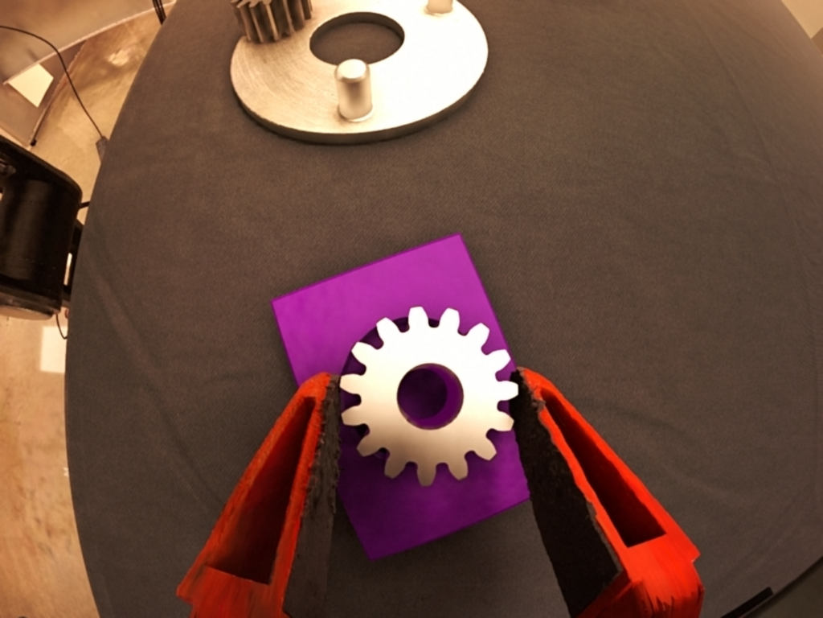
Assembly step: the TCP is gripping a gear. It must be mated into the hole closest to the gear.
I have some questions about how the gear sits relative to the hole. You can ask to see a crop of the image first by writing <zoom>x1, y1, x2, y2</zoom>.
<zoom>250, 180, 550, 480</zoom>
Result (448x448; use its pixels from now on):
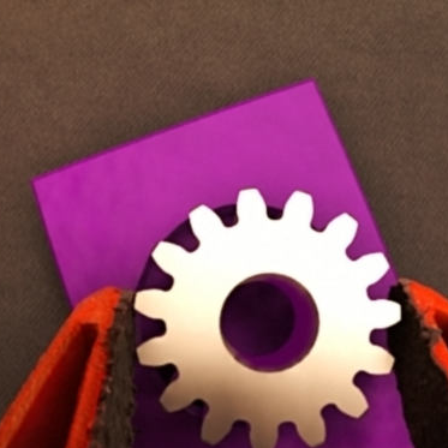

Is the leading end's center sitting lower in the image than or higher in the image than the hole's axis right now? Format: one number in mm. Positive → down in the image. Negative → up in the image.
0

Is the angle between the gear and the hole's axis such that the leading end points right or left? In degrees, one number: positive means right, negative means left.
0

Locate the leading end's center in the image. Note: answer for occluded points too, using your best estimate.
(257, 318)

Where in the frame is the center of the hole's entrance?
(245, 315)

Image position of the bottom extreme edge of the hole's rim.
(245, 427)

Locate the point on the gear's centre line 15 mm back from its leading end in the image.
(263, 320)

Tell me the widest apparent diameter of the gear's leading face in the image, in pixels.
211

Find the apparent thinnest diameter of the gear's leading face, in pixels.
209

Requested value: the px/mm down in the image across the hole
4.9

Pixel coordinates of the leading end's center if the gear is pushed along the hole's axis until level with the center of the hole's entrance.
(256, 318)

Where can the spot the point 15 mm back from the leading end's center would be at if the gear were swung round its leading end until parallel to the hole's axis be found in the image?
(263, 320)

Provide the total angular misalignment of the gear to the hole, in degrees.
0
